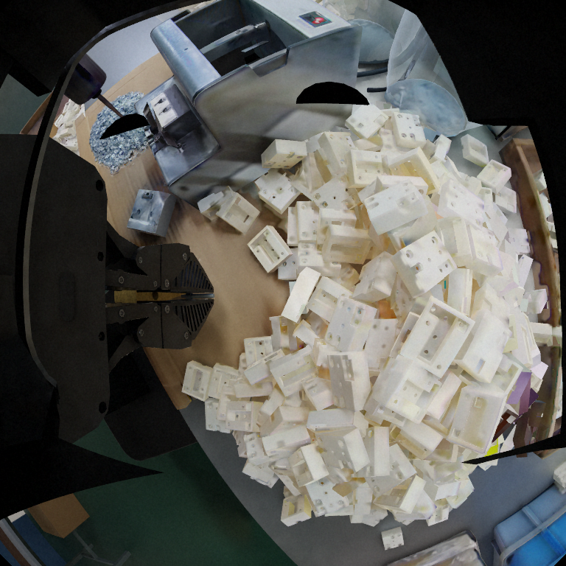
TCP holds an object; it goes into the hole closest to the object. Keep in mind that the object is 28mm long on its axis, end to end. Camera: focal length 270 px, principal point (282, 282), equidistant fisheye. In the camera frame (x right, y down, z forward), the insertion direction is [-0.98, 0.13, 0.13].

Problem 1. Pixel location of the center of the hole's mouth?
(155, 295)
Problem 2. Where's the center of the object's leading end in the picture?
(181, 296)
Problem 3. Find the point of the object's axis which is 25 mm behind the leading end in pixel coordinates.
(210, 296)
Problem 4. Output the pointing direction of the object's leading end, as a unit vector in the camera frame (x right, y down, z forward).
[-0.99, 0.02, 0.13]
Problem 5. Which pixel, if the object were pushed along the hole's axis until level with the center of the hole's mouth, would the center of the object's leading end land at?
(156, 299)
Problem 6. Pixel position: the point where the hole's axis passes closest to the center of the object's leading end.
(180, 291)
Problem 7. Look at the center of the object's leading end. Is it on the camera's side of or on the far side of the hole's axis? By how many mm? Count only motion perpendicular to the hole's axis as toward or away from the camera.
Far side, 1.3 mm
